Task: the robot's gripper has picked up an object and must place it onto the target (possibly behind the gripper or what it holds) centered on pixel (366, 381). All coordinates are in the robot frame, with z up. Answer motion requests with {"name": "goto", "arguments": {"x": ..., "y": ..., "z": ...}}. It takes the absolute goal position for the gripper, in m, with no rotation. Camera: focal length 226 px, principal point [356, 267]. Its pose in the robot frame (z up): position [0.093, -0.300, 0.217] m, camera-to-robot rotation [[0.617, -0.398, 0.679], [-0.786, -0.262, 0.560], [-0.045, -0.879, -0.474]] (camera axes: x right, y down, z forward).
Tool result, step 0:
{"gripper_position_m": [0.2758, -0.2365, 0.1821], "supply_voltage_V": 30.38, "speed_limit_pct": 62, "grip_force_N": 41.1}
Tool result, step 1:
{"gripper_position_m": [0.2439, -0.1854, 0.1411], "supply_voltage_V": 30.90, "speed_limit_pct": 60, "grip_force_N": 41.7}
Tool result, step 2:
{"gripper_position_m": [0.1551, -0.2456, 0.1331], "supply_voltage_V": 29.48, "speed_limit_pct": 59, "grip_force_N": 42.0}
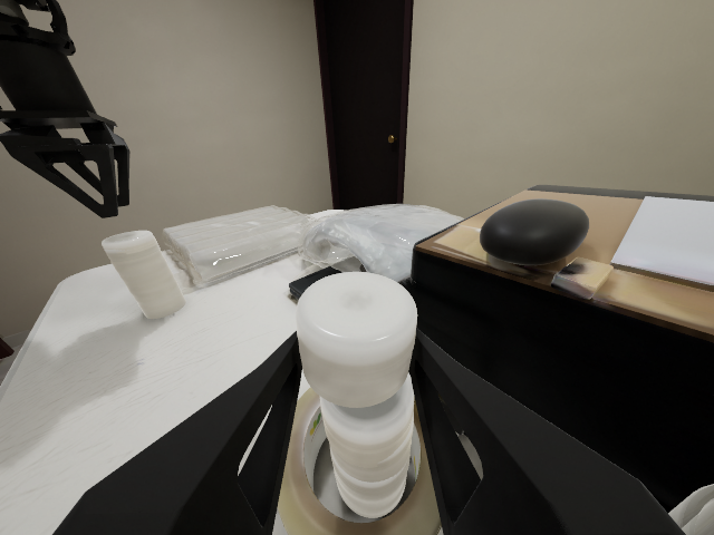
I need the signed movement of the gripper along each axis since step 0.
[-0.1207, -0.0091, -0.0490]
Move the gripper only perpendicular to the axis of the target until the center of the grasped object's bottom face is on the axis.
{"name": "goto", "arguments": {"x": 0.1581, "y": -0.2492, "z": 0.1331}}
